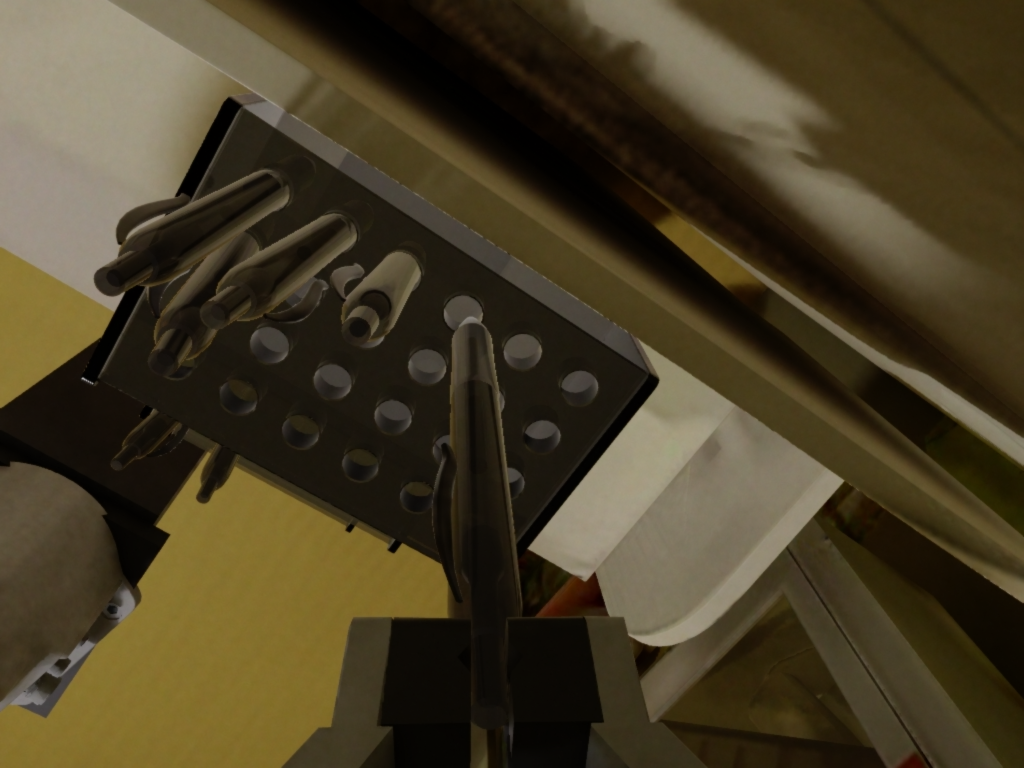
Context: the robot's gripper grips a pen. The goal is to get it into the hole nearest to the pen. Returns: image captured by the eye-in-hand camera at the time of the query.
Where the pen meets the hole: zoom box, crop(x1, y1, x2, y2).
crop(420, 270, 520, 370)
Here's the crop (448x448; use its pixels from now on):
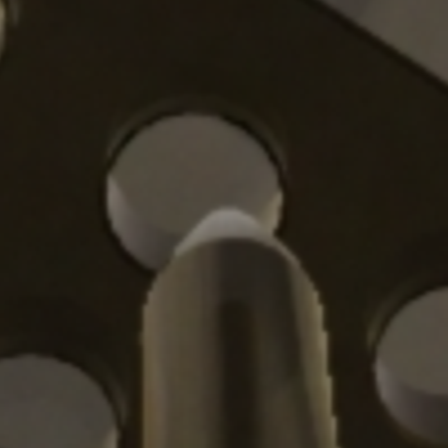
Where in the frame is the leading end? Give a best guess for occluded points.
(228, 232)
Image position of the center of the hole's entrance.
(193, 199)
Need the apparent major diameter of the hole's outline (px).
174
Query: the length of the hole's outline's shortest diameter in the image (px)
165
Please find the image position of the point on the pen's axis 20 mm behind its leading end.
(233, 342)
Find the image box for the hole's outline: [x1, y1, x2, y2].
[106, 115, 280, 282]
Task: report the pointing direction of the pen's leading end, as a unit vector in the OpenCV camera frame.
[-0.06, -0.39, 0.92]
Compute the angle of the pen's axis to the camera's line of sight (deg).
19
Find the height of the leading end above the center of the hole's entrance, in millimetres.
2.0
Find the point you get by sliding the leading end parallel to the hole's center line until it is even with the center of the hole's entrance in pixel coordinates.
(228, 223)
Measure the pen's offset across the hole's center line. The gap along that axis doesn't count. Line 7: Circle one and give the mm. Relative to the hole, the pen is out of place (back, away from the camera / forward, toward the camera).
Back, away from the camera, 1.5 mm
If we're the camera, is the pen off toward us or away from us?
away from us
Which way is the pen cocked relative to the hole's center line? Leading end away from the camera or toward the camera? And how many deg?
1° toward
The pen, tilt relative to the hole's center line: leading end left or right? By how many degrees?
1° left
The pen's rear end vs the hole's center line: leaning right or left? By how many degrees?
1° right
